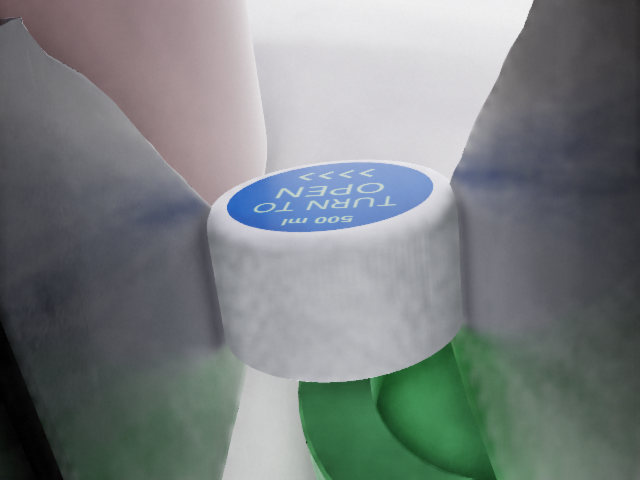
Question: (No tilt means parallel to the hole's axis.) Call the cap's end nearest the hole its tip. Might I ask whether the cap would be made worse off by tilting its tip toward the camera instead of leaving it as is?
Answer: Yes
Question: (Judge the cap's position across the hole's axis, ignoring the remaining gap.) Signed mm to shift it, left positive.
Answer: -18.0 mm
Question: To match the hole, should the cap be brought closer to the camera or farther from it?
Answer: Farther
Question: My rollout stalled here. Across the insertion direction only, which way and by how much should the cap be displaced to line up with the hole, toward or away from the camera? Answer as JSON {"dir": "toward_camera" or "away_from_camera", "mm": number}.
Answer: {"dir": "away_from_camera", "mm": 2.1}
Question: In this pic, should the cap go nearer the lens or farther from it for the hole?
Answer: Farther
